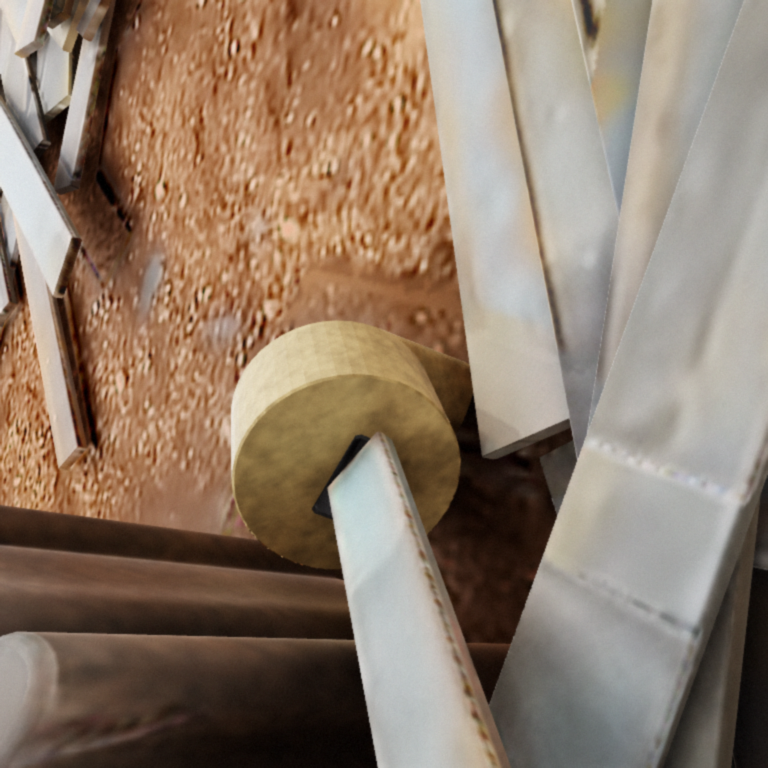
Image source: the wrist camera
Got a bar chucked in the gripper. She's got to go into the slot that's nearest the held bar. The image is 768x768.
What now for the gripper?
Swing the bar's rear end 5° further from the camera, pivoting on its leading end. Twist it 12° anticlockwise, as seen from its rear end. Shift the bar 3.4 mm to the left and 5.8 mm further from the camera. Then slide it straight in.
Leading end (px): [359, 465]
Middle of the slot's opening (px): [348, 478]
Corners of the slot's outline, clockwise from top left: [356, 436], [385, 448], [341, 519], [313, 508]
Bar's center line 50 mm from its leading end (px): [392, 587]
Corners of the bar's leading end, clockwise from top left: [378, 429], [394, 441], [341, 500], [325, 489]
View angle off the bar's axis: 28°
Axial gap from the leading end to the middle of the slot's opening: 4.3 mm
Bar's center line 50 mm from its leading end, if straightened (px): [395, 605]
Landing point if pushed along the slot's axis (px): [357, 456]
